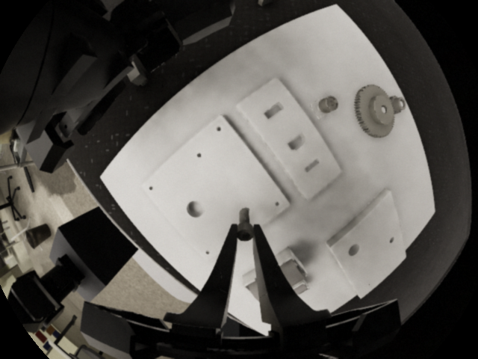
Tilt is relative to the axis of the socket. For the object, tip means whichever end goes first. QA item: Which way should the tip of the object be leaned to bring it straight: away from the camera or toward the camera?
The tip should be leaned 16.4° away from the camera.
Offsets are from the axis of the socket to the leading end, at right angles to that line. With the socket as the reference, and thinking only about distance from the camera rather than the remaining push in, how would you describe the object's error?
Closer to the camera than the target
